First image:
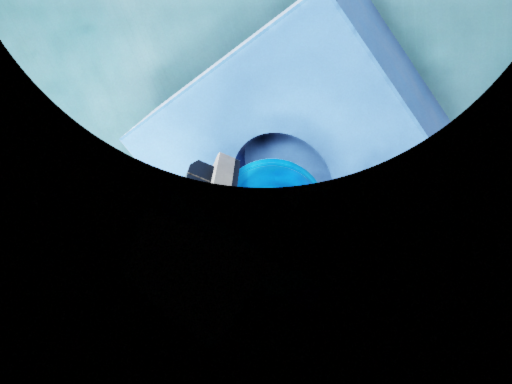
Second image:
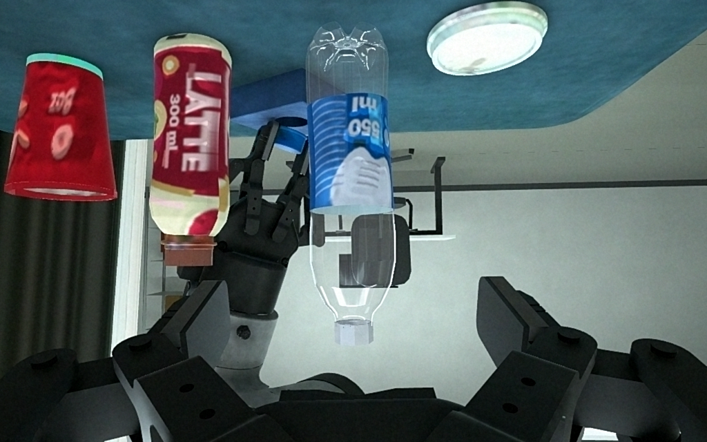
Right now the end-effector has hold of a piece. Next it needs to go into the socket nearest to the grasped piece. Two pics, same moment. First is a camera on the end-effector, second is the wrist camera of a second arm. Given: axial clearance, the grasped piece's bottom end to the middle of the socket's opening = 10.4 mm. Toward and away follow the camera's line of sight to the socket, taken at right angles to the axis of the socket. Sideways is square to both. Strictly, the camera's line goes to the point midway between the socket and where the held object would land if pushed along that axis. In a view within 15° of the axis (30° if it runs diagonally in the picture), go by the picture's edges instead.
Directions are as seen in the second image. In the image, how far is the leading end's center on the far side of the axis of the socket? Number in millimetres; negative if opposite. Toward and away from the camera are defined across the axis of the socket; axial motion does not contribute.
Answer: -2.9

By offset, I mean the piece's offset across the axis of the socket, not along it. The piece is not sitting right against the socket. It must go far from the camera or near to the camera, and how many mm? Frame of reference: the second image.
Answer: Far from the camera, by 2.9 mm.

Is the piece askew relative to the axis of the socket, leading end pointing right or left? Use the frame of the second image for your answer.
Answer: Right

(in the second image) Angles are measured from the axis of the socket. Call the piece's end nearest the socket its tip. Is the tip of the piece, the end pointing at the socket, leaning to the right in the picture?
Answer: Yes

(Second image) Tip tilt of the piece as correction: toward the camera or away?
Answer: As correction, the tip should be tilted 3° away from the camera.

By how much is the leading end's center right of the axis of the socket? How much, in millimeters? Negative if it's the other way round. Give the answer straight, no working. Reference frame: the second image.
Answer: -0.1
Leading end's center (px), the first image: (272, 204)
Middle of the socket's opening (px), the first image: (281, 180)
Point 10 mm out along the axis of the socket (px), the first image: (272, 195)
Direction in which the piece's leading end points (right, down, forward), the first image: [0.02, -0.48, 0.88]
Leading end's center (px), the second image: (291, 131)
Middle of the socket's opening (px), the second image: (291, 121)
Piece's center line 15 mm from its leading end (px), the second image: (286, 146)
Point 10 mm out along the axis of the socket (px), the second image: (291, 132)
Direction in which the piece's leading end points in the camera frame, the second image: [0.30, -0.95, 0.06]
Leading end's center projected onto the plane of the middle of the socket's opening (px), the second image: (291, 121)
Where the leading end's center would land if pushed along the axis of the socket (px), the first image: (281, 187)
